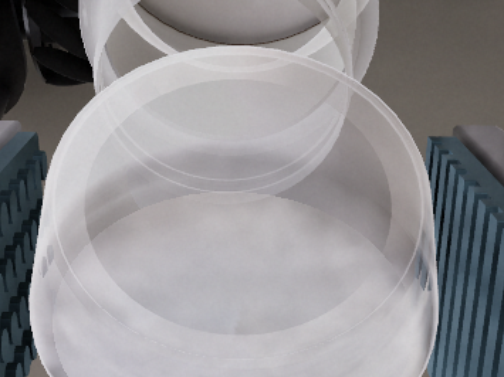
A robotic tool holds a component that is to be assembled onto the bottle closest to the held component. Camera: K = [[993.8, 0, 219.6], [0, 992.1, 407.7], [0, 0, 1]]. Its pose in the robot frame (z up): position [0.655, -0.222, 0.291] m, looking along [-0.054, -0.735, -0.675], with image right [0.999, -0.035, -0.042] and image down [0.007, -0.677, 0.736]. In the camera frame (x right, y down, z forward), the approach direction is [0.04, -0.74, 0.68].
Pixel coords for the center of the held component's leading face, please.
[237, 221]
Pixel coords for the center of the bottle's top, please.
[222, 87]
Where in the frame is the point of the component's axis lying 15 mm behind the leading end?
[233, 308]
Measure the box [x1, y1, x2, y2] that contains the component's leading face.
[46, 38, 430, 359]
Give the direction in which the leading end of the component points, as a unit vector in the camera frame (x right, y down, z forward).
[0.04, -0.72, 0.69]
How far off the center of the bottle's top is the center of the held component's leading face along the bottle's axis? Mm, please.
27.4 mm
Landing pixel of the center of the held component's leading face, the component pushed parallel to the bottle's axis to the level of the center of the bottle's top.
[243, 93]
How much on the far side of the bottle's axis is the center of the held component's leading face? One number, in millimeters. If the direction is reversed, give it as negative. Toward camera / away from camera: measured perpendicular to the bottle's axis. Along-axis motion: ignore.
+0.6
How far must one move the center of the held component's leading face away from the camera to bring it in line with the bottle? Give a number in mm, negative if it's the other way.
-0.6
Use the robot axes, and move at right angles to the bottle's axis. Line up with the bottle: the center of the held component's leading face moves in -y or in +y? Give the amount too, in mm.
+y, 0.8 mm
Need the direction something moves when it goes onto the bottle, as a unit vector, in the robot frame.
[0.00, 0.00, -1.00]
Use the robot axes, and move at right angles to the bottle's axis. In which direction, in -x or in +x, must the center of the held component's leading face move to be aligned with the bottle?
-x
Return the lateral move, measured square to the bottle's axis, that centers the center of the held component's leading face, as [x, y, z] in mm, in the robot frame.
[-2.7, 0.8, 0.0]
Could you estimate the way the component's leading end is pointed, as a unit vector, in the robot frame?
[-0.01, -0.02, -1.00]
